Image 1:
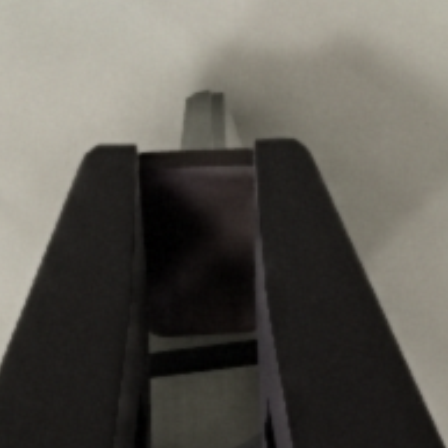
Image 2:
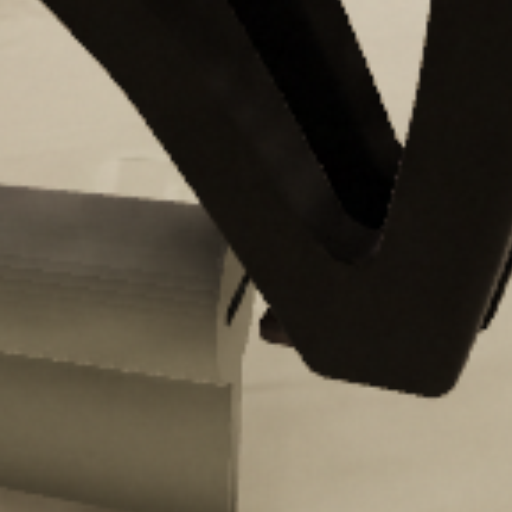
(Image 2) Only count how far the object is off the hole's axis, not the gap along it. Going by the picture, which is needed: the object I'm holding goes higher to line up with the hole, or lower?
higher
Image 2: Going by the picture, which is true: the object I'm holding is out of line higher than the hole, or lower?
lower
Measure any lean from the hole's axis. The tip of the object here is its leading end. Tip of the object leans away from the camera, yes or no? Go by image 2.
Yes
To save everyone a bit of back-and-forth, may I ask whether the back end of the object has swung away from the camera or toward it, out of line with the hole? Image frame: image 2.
Toward
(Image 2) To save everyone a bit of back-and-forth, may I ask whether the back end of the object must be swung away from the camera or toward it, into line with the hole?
Away
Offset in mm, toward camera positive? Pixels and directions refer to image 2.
1.5 mm
